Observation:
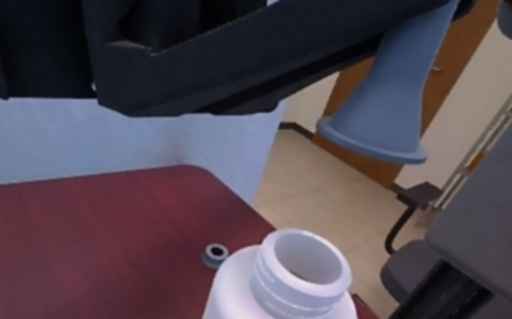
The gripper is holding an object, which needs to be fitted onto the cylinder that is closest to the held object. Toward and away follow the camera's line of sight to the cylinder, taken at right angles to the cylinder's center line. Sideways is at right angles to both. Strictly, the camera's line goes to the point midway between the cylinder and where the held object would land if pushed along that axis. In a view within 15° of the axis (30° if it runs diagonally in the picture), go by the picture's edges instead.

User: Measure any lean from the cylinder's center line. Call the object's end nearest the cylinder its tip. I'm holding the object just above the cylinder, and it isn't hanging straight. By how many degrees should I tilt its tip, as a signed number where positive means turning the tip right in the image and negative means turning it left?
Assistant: -5°
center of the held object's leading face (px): (369, 140)
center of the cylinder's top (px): (308, 256)
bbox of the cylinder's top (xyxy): [262, 226, 352, 294]
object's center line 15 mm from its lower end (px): (404, 57)
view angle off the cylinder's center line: 55°
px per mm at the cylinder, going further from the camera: 2.2
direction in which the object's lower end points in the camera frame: [-0.21, 0.80, 0.56]
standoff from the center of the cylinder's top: 32 mm
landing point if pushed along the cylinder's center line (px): (309, 255)
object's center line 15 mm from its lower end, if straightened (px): (412, 59)
